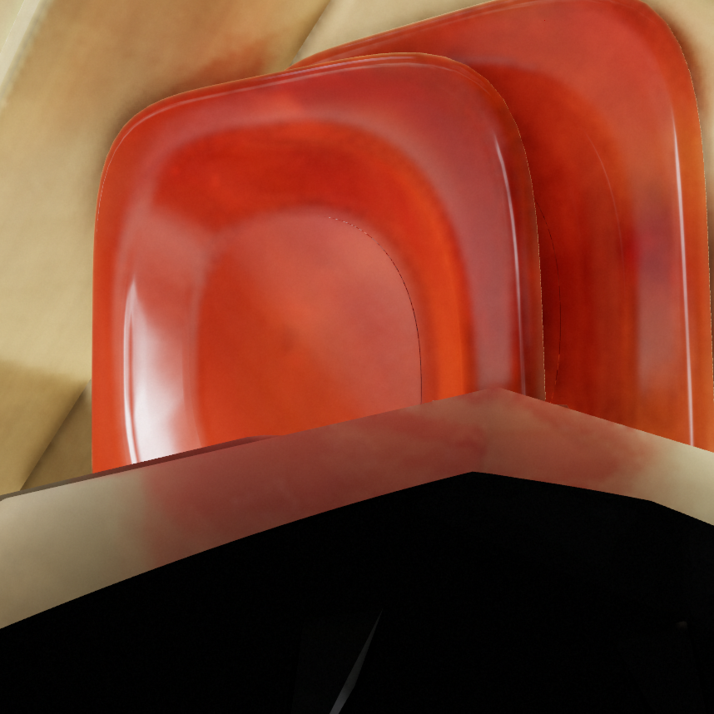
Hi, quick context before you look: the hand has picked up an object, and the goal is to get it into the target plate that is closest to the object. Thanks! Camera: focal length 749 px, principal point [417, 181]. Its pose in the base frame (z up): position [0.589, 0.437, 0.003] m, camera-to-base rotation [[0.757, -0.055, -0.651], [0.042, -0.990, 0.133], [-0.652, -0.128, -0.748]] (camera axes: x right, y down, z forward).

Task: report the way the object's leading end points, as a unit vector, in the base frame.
[-0.10, 0.09, -0.99]
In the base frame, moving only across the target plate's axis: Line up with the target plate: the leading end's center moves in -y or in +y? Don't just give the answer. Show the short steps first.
Move down in the image ≈ -12.5 mm, along [0.10, -0.99, 0.00]
Move away from the camera ≈ -23.2 mm, along [-0.99, -0.10, 0.00]
y: -12.5 × -0.99 + -23.2 × -0.1 = 14.7 mm
Final answer: +y
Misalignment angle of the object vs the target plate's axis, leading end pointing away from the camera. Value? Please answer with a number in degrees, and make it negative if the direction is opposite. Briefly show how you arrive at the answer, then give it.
Leading end at [301, 363]
10 mm back along its center line: [274, 369]
If it were straight, that would be at [271, 365]
The difference has a component of 2.3 px toward the camera
At about 2.5 px/mm, that's 2.3 / 2.5 = 0.9 mm
Its tail end leans asin(0.9 / 10) = 5° that way, so its leading end points away from the camera
Final answer: +5
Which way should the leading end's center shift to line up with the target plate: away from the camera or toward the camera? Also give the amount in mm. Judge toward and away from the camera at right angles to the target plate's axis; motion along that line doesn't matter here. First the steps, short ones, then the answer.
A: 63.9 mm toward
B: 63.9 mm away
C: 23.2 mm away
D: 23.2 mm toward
Leading end at [301, 363], target plate at [395, 311]
Gap along the axis ≈ 11.9 mm
Pushed straight in, it lands at [334, 361]
Its miss has a component of 61.6 px away from the camera
Scale that way ≈ 2.66 px/mm
Offset = 61.6 / 2.66 = 23.2 mm
Final answer: D
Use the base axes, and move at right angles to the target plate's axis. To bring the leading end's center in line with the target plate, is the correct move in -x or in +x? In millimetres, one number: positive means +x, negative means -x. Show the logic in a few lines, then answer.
Move down in the image ≈ -12.5 mm, along [0.10, -0.99, 0.00]
Move away from the camera ≈ -23.2 mm, along [-0.99, -0.10, 0.00]
x: -12.5 × 0.1 + -23.2 × -0.99 = 21.7 mm
Final answer: +21.7
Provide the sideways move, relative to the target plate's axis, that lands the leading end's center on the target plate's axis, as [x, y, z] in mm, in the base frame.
[21.7, 14.9, 0.0]
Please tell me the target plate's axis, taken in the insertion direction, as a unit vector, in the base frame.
[0.00, 0.00, -1.00]
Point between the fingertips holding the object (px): [500, 454]
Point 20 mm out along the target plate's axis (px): [339, 311]
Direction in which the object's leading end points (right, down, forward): [0.57, 0.05, 0.82]
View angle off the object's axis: 45°
